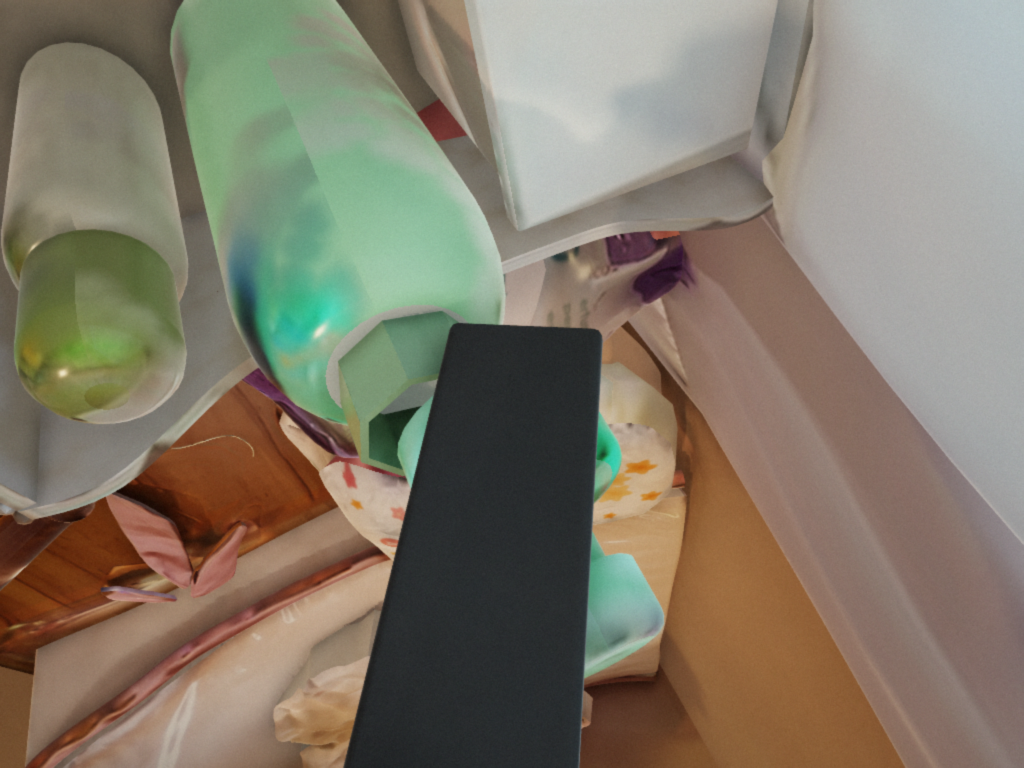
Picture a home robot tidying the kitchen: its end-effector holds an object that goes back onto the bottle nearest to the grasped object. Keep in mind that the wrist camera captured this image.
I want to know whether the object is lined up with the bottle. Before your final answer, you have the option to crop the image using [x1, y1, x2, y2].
[240, 210, 780, 750]
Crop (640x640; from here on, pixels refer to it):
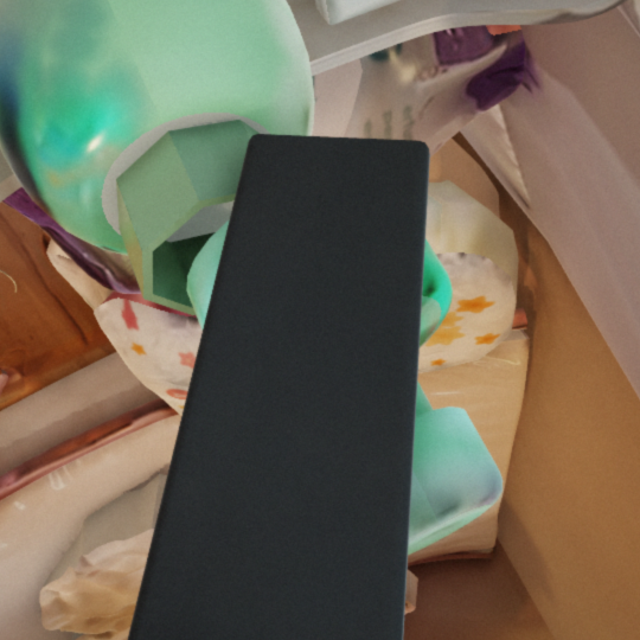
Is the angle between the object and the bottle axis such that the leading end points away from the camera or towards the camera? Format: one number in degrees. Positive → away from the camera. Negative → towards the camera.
-5
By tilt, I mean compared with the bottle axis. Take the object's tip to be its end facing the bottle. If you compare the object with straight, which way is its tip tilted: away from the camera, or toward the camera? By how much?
Toward the camera, 5 degrees
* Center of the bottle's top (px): (231, 255)
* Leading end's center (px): (296, 249)
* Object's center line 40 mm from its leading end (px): (430, 515)
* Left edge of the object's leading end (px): (191, 300)
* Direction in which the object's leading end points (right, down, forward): [-0.41, -0.75, 0.51]
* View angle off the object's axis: 61°
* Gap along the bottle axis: 3.8 mm
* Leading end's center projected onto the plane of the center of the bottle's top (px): (286, 231)
